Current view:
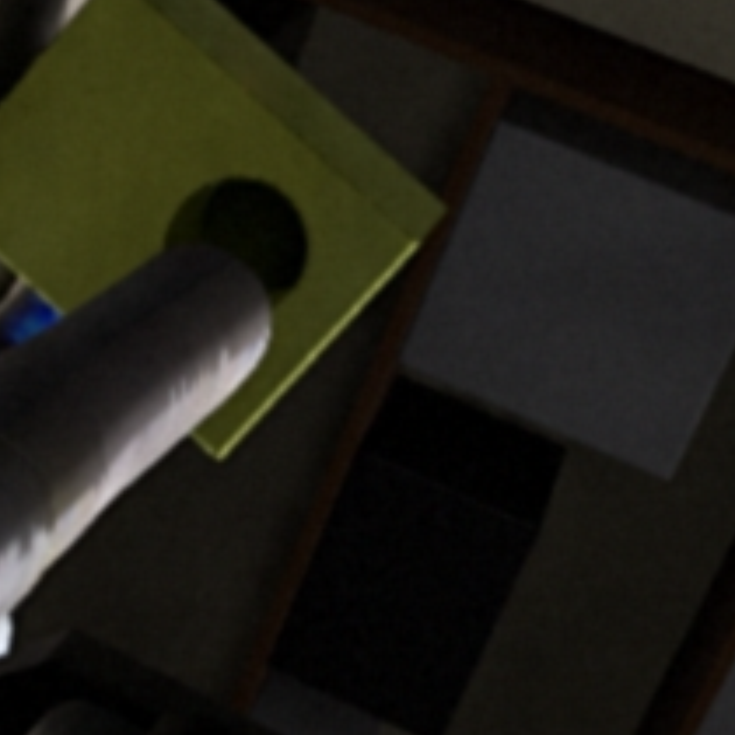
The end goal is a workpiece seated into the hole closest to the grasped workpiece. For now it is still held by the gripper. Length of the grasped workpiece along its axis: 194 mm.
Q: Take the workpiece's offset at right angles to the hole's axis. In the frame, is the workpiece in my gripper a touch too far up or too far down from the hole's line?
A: down

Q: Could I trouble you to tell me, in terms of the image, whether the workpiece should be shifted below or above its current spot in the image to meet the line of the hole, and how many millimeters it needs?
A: Above, 1.2 mm

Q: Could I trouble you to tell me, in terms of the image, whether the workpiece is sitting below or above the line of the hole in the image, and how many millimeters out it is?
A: Below, 1.2 mm

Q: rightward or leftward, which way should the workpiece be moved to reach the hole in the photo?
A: leftward

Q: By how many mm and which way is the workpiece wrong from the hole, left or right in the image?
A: 4.8 mm right

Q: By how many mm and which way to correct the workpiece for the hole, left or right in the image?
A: 4.8 mm left
